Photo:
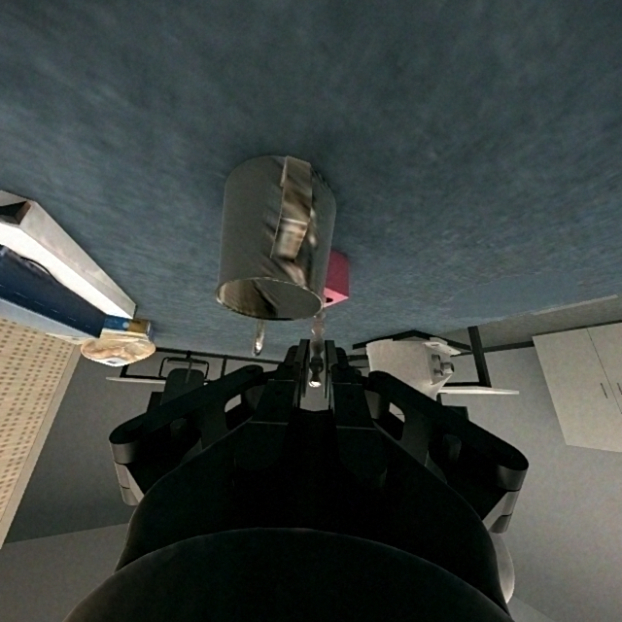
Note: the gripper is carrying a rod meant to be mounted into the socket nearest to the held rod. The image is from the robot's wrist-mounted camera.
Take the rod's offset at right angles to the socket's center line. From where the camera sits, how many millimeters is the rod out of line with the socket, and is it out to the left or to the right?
5.8 mm, to the left
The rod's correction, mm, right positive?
5.8 mm
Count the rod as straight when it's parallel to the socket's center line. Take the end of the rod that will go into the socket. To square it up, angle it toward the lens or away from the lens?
Toward the lens
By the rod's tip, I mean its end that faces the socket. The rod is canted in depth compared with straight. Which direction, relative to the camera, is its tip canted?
Away from the camera
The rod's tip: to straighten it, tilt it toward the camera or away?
Toward, by 18.6°.
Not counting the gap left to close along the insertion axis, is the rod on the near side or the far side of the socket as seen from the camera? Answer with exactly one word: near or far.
near
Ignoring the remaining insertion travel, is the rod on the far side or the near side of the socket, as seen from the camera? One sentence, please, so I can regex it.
It is on the near side.
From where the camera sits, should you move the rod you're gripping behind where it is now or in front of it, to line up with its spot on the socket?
Behind
